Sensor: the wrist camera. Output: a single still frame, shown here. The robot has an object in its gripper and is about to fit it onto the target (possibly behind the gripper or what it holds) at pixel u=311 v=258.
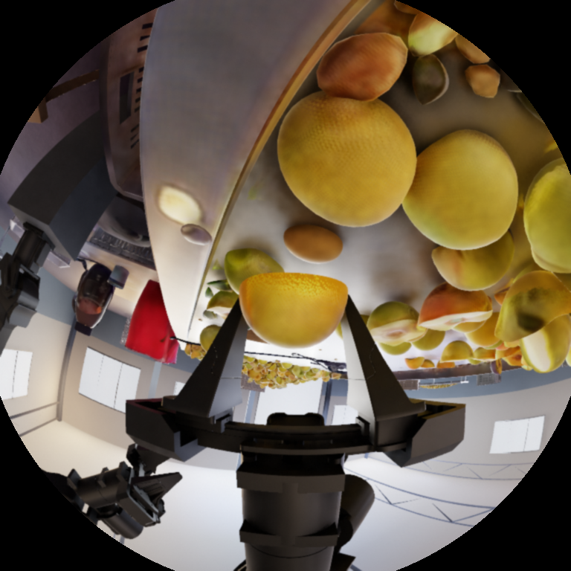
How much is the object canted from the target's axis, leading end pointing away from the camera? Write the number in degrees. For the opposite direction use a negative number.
-1

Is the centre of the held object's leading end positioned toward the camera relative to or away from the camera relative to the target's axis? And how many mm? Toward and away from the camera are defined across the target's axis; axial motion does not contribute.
away, 9.8 mm

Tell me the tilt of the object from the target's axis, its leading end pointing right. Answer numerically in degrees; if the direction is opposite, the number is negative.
-7

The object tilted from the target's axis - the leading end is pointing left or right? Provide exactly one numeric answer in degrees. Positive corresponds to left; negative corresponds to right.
7

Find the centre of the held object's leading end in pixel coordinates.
(294, 293)

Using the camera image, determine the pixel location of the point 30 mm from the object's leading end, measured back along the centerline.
(292, 343)

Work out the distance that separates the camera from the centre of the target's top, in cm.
12.8 cm

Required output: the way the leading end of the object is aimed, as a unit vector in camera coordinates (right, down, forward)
[0.04, -0.91, 0.41]

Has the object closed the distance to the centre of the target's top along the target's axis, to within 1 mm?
no

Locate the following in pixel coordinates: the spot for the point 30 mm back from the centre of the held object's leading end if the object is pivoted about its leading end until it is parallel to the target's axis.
(286, 342)
